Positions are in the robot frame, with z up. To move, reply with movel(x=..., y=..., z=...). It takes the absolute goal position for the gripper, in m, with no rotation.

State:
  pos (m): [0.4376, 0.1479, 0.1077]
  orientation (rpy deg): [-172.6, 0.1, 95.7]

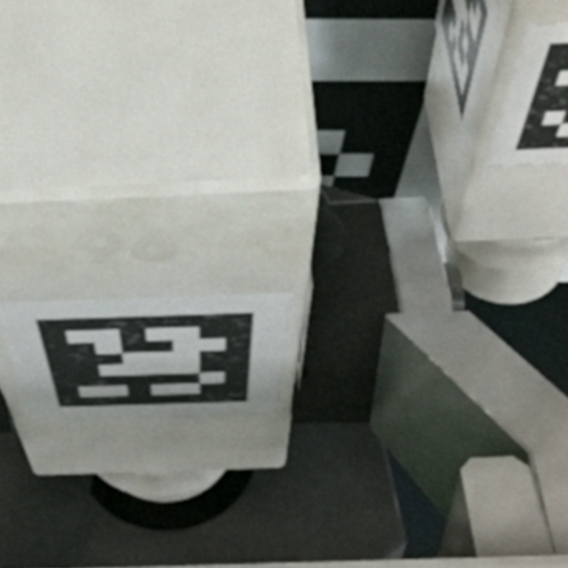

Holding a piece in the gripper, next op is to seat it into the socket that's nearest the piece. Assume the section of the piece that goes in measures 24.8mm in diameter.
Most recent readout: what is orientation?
[-172.6, 0.1, 95.7]

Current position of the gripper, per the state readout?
[0.4376, 0.1479, 0.1077]

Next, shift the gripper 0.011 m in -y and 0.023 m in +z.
movel(x=0.4376, y=0.1369, z=0.1307)
